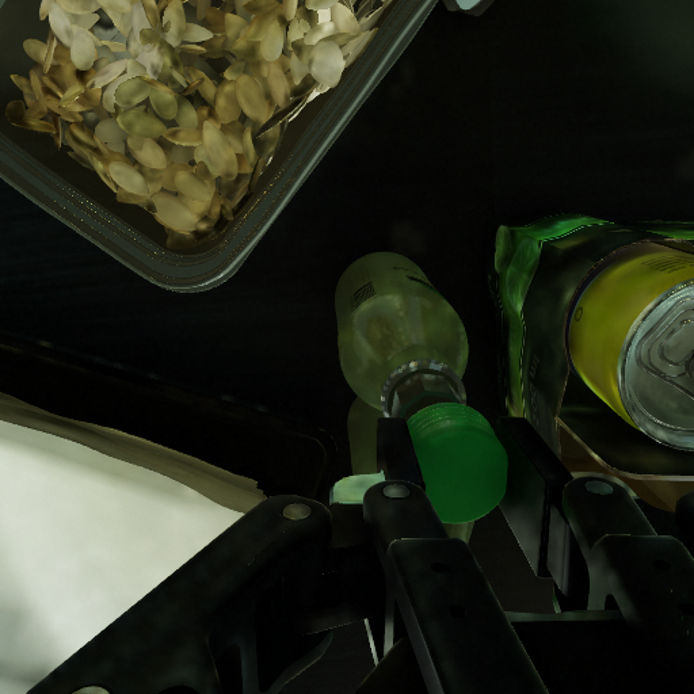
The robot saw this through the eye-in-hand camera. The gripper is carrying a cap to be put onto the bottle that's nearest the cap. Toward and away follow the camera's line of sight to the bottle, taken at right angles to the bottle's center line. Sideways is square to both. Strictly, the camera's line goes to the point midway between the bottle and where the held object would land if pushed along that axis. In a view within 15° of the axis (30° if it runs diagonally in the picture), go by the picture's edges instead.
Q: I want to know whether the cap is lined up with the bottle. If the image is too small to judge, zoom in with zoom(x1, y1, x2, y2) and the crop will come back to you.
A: zoom(350, 360, 520, 530)
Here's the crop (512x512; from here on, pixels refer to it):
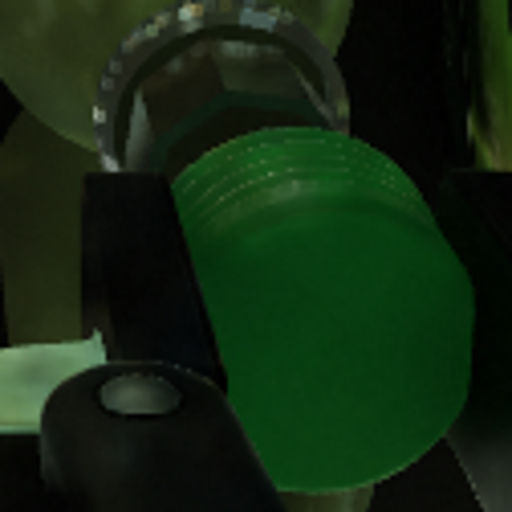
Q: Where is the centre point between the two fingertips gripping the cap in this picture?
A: [297, 274]
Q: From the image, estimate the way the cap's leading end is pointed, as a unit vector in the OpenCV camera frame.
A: [-0.04, -0.24, 0.97]
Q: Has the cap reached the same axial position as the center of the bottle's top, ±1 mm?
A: no
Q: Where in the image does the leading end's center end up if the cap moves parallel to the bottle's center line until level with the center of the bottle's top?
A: [261, 205]
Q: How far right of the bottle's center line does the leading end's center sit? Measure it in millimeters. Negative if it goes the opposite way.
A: 0.5
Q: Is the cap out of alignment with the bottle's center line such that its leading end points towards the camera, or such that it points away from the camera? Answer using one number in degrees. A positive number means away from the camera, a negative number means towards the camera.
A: 2
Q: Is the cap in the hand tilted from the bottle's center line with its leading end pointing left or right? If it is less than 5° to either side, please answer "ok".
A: ok
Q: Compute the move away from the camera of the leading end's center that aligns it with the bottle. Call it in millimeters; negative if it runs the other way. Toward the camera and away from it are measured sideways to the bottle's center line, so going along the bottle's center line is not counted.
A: -1.7
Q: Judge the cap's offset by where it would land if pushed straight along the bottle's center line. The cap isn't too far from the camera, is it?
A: Yes, it is.
